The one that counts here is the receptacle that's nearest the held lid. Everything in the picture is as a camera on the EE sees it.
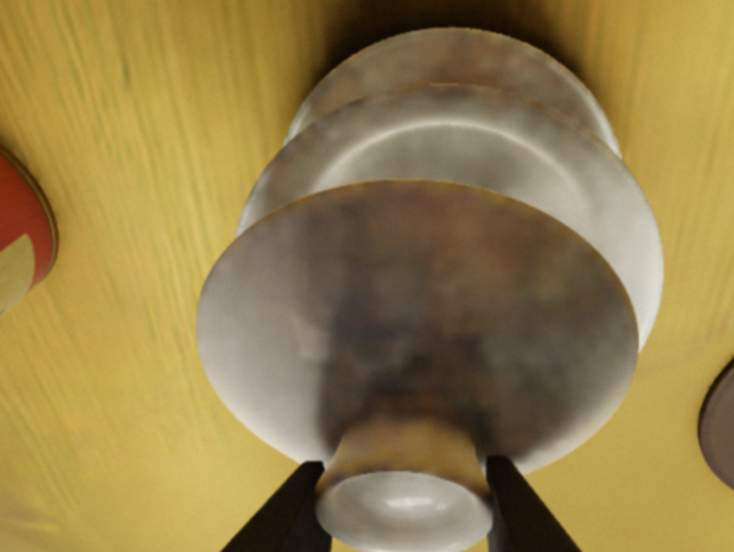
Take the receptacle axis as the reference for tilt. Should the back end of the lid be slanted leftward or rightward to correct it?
It should be slanted leftward.
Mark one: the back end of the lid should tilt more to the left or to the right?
left
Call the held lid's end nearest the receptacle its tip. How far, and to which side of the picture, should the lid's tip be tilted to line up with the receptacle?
2° to the right
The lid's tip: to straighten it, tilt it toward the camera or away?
Away, by 8°.
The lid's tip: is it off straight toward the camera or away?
Toward, by 8°.
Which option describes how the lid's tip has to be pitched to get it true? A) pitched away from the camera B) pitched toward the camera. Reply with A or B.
A
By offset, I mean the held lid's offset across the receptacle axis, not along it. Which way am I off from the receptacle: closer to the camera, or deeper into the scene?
Closer to the camera.
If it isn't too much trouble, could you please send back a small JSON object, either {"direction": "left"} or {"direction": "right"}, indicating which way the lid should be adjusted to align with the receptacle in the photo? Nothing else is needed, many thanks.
{"direction": "right"}
